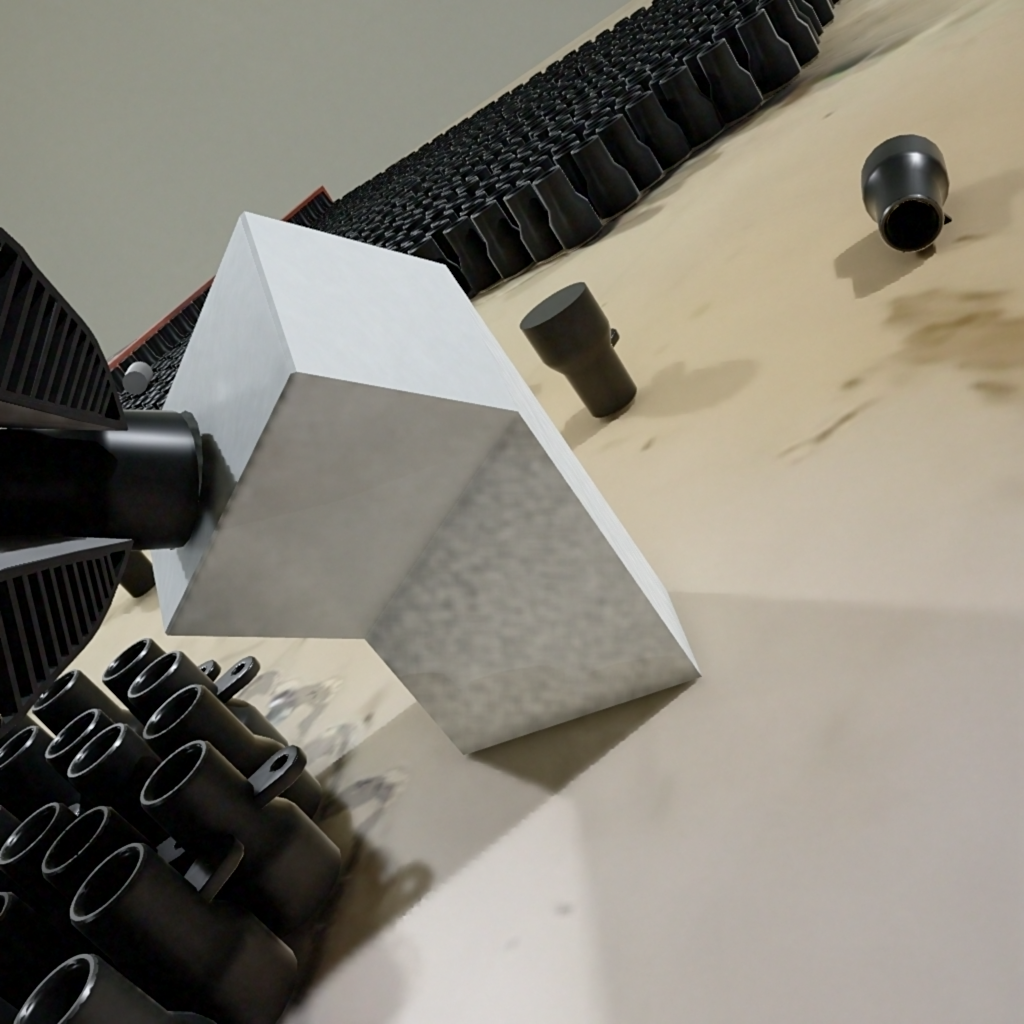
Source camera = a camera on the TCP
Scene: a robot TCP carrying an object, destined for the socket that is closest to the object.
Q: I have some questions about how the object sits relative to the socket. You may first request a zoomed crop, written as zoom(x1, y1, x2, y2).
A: zoom(0, 280, 380, 660)
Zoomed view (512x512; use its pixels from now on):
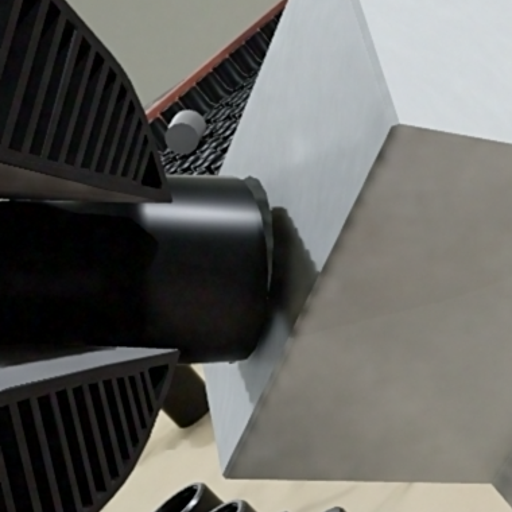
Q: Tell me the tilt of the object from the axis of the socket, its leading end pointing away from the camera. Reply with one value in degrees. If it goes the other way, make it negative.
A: 1
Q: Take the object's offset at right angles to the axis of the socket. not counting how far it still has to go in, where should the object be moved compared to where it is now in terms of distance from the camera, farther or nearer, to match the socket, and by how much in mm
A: farther, 5.6 mm
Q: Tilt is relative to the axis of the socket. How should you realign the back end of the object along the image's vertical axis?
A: Tilt it up
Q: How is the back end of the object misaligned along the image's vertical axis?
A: Tilted down
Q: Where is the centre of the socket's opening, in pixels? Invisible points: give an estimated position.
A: (239,269)
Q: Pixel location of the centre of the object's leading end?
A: (235,269)
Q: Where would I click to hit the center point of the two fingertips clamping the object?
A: (72,273)
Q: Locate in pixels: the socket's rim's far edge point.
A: (211,266)
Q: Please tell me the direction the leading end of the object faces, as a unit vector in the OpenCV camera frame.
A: [0.80, -0.04, 0.60]
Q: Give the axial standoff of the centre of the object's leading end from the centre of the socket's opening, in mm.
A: 2.5
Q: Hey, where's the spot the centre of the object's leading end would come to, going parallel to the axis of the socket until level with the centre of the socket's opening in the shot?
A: (252,271)
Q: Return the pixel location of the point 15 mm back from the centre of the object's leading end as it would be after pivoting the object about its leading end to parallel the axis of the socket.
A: (124,257)
